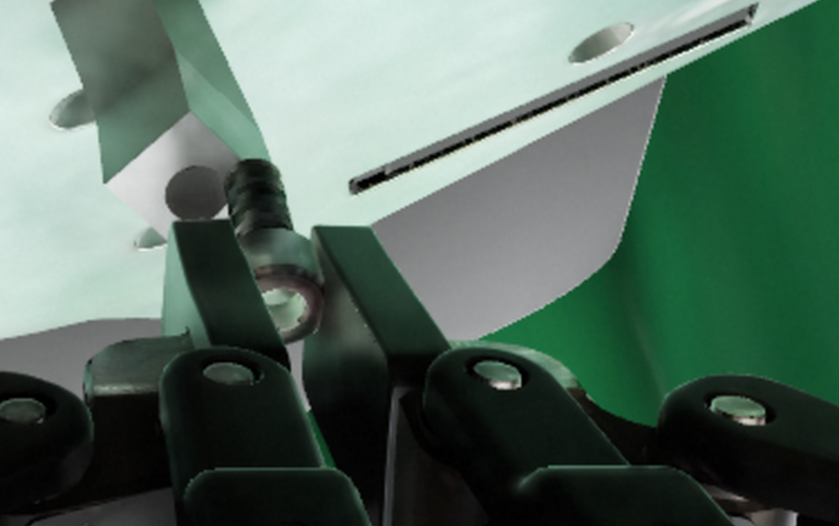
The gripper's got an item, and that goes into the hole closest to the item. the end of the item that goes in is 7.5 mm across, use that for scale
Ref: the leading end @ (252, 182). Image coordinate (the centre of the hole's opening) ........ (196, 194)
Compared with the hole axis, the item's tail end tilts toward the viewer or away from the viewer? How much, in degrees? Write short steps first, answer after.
If it were straight, the item would be seen about 30° from end-on
It's seen about 38° from end-on
Its tail end leans 38 - 30 = 8° away from the viewer, so its leading end points toward the viewer
Answer: away, 8°
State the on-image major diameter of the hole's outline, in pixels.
65 px
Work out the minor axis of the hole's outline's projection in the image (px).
56 px
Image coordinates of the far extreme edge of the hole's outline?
(204, 221)
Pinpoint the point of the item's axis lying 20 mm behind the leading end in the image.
(273, 287)
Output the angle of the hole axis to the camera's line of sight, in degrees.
30°
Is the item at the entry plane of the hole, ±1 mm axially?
yes
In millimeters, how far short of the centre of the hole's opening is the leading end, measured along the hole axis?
0.8 mm
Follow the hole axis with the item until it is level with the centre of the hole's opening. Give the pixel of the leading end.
(251, 179)
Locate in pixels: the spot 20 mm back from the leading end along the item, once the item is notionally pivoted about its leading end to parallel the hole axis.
(279, 266)
